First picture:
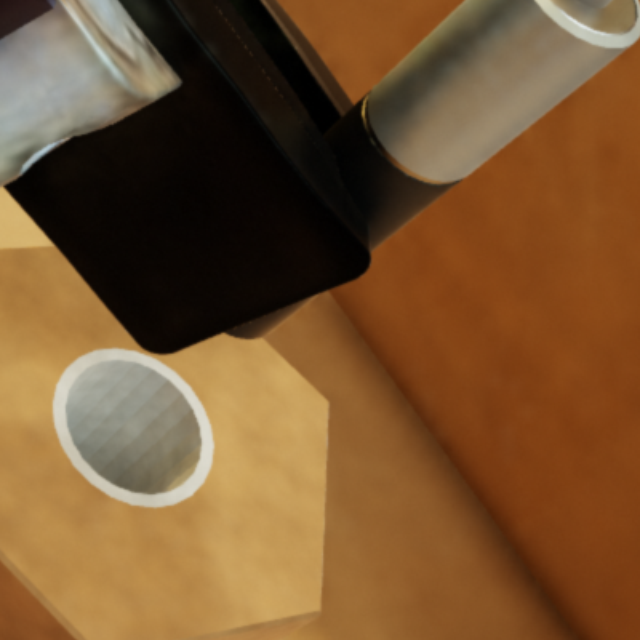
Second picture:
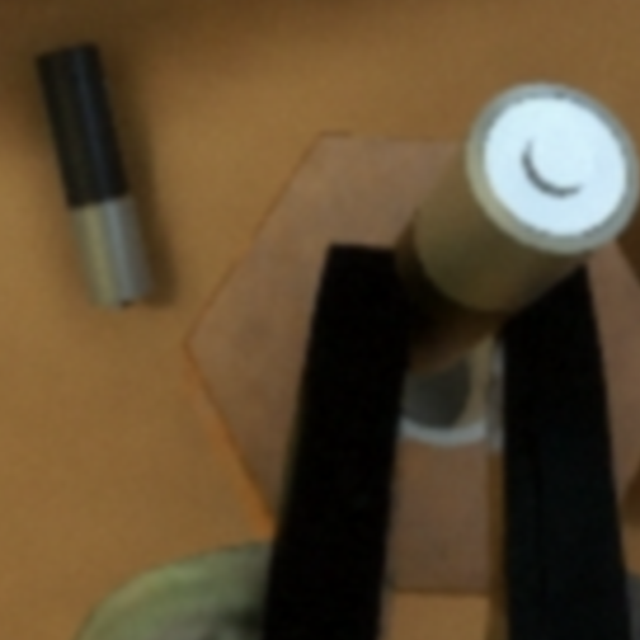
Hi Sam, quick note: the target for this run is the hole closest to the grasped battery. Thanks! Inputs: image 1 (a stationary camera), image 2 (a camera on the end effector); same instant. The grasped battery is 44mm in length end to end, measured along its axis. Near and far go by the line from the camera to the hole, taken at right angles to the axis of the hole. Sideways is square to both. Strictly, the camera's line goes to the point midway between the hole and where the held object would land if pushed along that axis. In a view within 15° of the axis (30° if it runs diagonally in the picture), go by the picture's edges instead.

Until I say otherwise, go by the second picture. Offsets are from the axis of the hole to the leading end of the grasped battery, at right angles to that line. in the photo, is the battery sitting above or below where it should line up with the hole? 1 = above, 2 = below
1
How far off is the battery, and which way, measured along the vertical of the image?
0.7 mm toward the top
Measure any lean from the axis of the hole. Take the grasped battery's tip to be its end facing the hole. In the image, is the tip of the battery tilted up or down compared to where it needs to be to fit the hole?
down
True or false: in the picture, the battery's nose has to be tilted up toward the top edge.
True
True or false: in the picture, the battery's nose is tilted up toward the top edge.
False
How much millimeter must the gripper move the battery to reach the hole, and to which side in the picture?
5.7 mm to the right
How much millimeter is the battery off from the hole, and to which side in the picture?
5.7 mm to the left
